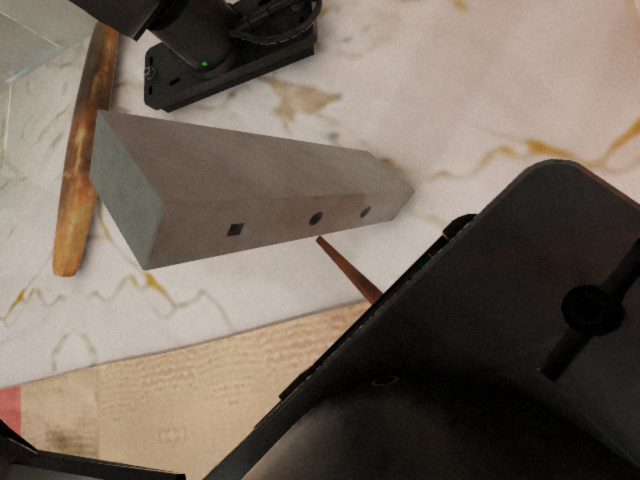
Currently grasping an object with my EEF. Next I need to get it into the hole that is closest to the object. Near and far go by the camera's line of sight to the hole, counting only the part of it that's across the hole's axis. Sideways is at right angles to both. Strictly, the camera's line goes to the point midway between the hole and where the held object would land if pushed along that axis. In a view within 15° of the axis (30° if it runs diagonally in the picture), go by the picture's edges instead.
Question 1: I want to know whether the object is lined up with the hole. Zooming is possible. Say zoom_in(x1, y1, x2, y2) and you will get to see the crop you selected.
zoom_in(260, 190, 360, 290)
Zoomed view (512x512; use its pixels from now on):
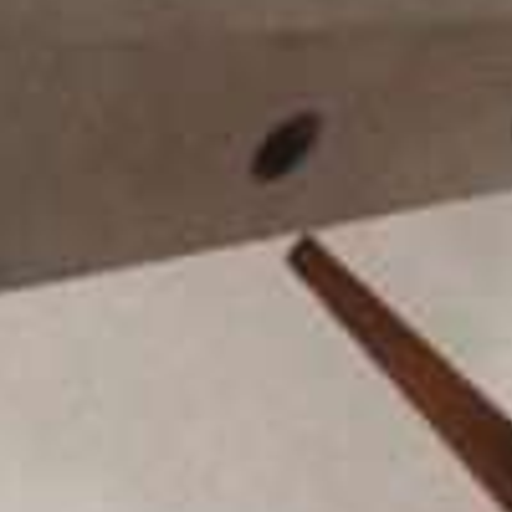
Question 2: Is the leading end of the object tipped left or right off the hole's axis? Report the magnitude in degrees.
left, 1 degree
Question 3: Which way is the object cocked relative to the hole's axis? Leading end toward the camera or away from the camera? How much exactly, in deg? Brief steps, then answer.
If it were straight, the object would be seen about 67° from end-on
It's seen about 77° from end-on
Its rear end leans 77 - 67 = 10° away from the camera, so its leading end points toward the camera
Answer: toward, 10 degrees
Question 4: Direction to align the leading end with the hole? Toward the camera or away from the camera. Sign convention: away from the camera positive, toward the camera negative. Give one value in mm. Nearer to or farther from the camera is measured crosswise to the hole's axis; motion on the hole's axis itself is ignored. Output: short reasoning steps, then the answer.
Leading end at (294, 244), hole at (286, 147)
Gap along the axis ≈ 9.6 mm
Pushed straight in, it lands at (228, 173)
Its miss has a component of 21.3 px toward the camera
Scale that way ≈ 4.76 px/mm
Offset = 21.3 / 4.76 = 4.5 mm
Answer: 4.5
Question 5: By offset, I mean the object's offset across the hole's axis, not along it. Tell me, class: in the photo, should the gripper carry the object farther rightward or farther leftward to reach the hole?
It should carry it farther rightward.
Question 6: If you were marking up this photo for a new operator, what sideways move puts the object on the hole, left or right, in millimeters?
Right, 5.6 mm
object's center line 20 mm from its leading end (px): (450, 406)
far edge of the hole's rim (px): (299, 162)
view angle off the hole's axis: 64 degrees
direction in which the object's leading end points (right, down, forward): [-0.68, -0.70, 0.22]
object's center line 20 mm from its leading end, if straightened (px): (442, 404)
